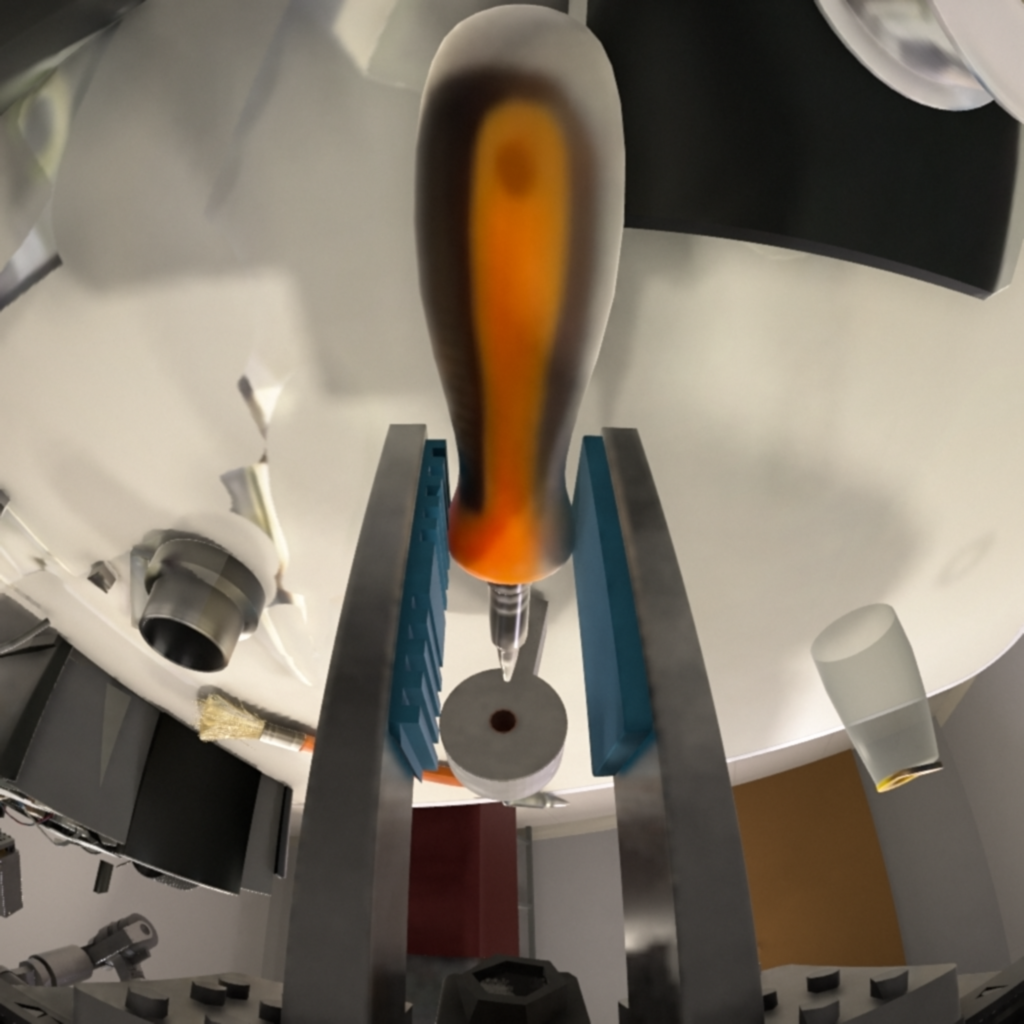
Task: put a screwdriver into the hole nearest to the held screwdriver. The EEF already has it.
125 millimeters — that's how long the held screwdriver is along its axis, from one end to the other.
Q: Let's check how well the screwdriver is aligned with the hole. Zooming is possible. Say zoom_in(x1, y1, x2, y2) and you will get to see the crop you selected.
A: zoom_in(390, 590, 580, 780)
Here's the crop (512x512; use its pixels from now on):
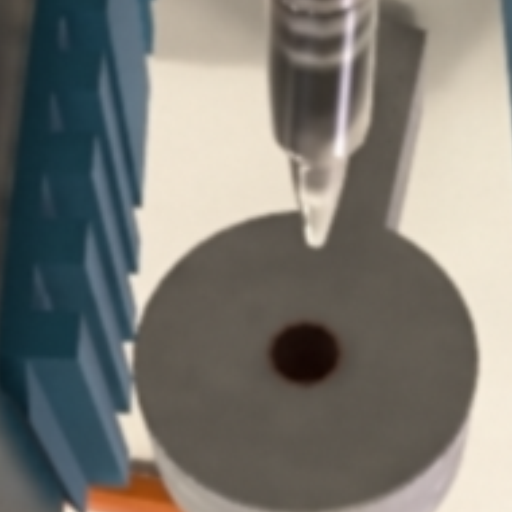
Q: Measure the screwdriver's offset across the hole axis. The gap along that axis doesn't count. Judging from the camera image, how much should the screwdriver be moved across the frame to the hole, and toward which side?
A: 1.6 mm toward the left
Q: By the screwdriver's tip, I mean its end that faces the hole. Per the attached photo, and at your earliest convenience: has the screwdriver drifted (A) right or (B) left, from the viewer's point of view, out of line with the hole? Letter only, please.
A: A
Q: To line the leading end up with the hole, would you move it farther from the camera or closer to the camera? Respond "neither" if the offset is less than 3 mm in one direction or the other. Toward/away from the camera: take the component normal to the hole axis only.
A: Farther
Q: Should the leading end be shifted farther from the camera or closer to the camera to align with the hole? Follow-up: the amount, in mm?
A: 5.3 mm farther
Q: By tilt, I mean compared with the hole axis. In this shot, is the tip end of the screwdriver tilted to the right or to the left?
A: It's tilted to the left.
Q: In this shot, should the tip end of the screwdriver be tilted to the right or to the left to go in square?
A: It should be tilted to the right.
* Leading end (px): (316, 238)
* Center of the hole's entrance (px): (305, 353)
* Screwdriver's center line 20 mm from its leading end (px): (319, 100)
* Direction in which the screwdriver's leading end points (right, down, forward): [-0.02, 0.77, 0.64]
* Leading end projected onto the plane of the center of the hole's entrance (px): (322, 395)
